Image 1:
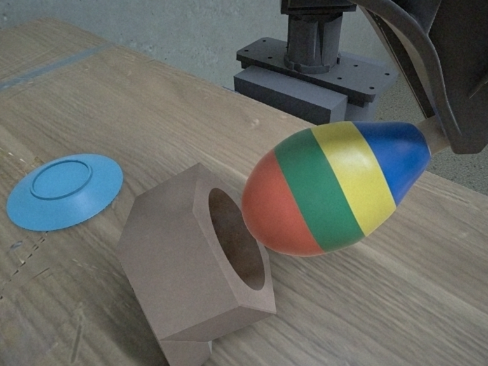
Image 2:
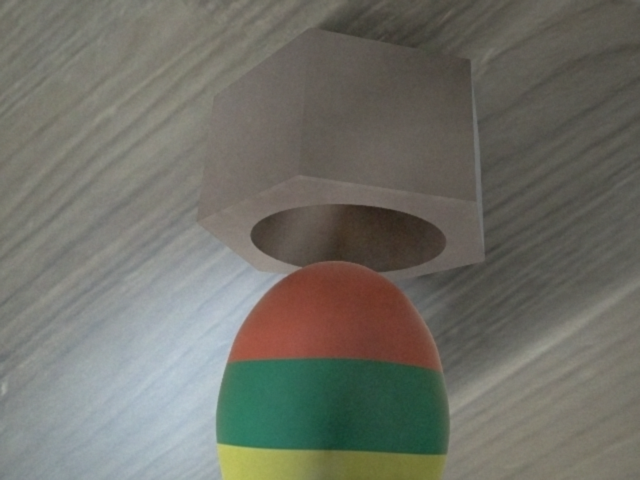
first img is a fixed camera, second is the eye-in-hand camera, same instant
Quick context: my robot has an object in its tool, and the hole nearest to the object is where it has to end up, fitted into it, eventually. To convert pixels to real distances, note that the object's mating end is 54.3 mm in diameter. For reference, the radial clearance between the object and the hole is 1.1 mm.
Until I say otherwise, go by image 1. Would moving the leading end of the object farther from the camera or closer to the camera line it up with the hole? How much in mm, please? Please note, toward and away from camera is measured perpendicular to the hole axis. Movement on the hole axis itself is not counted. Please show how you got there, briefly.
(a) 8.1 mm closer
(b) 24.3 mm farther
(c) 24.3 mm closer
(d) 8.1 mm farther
Image 1: leading end at [247, 224], hole at [238, 237]
Image 2: leading end at [337, 264], hole at [347, 244]
Let g be the gap along the axis, d the offset away from image 1's camera, and s the offset downward in image 1
s ≈ -3.6 mm
In image 1 it looks 6.3 mm out along the axis: 0.95 g + 0.31 d = 6.3
In image 2 it looks -2.5 mm across the axis (right is positive): 0.65 d - 0.76 s = -2.5
Solving: g = 9.3 mm, d = -8.1 mm
Answer: d
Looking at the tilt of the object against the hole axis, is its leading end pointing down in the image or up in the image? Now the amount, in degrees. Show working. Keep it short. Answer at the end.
Leading end at [247, 224]
50 mm back along its center line: [342, 178]
If it were straight, that would be at [342, 178]
The difference has a component of 0.5 px up in the image
At about 2.21 px/mm, that's 0.5 / 2.21 = 0.2 mm
Its rear end leans asin(0.2 / 50) = 0° that way
Answer: 0°
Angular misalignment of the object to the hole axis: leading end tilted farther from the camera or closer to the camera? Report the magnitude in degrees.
1° closer
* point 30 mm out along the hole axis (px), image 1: [290, 212]
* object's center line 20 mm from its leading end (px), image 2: [335, 338]
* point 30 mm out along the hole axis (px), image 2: [343, 346]
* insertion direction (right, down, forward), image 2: [0.05, -0.93, 0.35]
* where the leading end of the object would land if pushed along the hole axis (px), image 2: [338, 233]
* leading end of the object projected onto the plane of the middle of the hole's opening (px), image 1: [230, 232]
